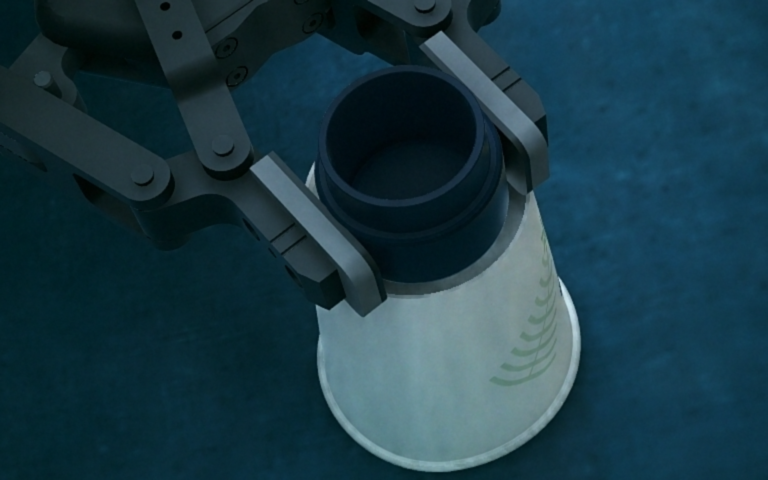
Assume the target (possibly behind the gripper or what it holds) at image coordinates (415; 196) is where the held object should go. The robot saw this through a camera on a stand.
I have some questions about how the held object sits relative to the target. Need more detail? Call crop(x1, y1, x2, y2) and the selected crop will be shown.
crop(190, 0, 660, 470)
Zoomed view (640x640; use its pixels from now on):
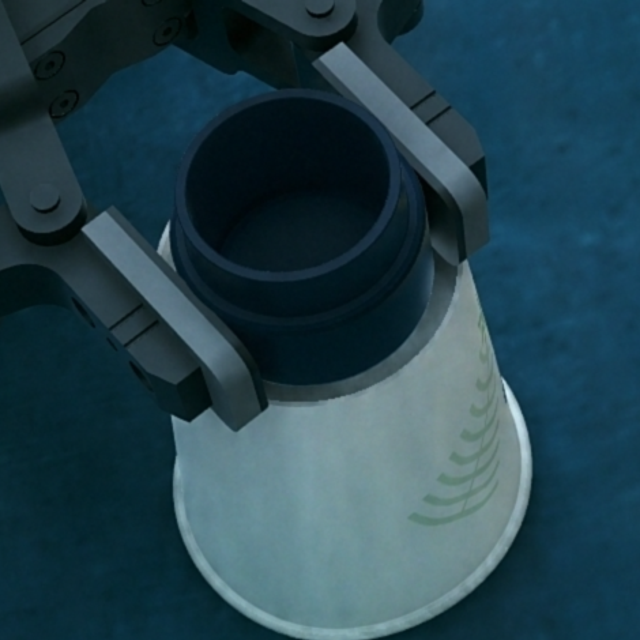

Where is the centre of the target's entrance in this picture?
(306, 267)

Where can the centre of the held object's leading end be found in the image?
(311, 281)

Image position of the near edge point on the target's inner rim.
(335, 399)

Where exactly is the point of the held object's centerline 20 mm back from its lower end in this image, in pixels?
(296, 219)

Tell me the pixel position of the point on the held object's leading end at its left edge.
(191, 308)

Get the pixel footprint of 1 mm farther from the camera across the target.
5.0

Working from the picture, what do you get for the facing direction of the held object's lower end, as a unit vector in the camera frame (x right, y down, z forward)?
[0.14, 0.48, 0.86]

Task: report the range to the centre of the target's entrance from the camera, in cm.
38.9 cm

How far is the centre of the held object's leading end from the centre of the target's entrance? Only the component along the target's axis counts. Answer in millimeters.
5.1 mm

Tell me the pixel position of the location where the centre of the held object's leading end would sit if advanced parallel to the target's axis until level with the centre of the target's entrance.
(314, 296)

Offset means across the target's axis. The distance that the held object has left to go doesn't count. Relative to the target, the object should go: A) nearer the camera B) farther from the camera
B

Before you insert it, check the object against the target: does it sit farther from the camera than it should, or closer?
Closer

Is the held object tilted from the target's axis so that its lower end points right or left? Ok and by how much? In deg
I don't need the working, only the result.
1° right

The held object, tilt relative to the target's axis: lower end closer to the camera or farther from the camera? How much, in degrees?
1° closer

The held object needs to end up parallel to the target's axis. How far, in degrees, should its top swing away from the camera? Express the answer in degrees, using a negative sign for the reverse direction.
-1

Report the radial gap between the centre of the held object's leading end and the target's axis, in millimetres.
5.9
